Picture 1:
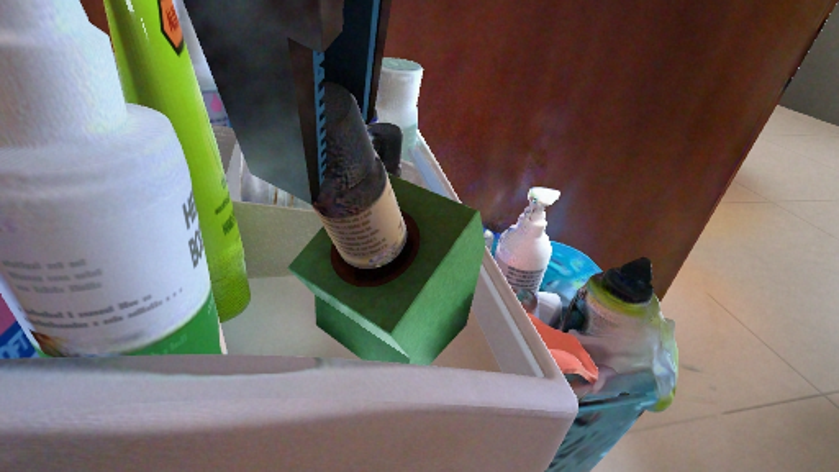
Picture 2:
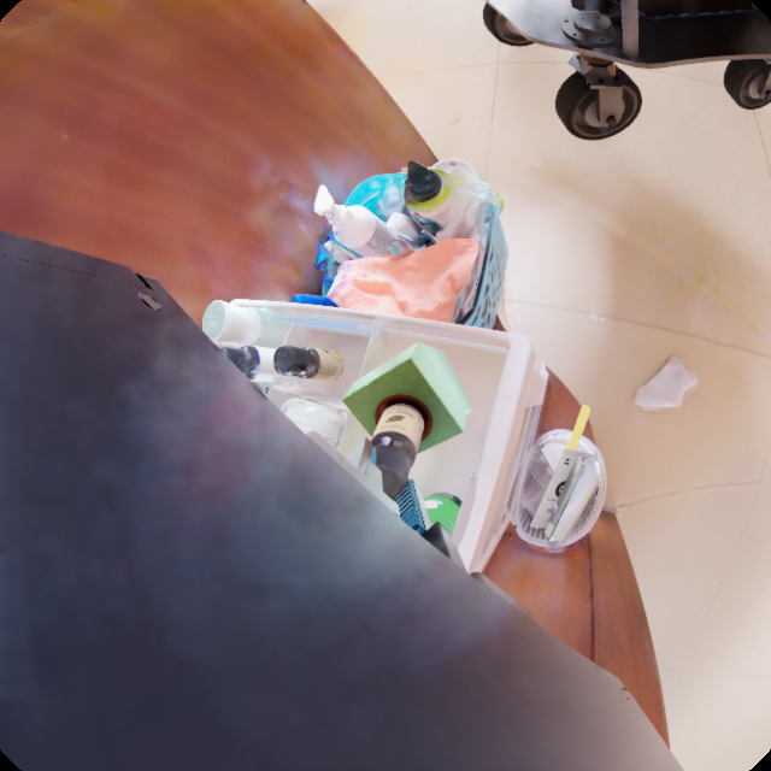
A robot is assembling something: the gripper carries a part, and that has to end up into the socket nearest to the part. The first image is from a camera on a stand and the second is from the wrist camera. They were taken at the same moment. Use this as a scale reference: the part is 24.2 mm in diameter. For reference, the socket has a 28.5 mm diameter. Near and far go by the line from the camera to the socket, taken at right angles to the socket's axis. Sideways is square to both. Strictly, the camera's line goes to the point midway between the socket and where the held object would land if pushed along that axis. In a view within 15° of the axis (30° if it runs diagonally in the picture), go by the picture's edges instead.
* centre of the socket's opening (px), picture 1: [374, 244]
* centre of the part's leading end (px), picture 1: [373, 239]
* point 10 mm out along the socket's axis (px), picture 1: [364, 229]
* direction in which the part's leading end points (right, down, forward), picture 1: [0.15, 0.53, 0.84]
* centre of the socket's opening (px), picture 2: [403, 420]
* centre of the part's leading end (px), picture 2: [402, 422]
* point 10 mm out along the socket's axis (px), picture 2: [399, 430]
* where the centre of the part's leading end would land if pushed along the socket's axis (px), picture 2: [403, 419]
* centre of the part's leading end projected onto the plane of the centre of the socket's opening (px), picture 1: [375, 244]

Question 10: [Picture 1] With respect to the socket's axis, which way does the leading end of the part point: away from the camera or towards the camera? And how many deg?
away, 3 degrees

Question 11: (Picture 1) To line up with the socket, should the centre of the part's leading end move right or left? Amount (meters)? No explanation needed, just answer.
left, 0.0005 m

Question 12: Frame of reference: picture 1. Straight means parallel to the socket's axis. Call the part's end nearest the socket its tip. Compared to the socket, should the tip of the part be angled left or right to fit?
Right.
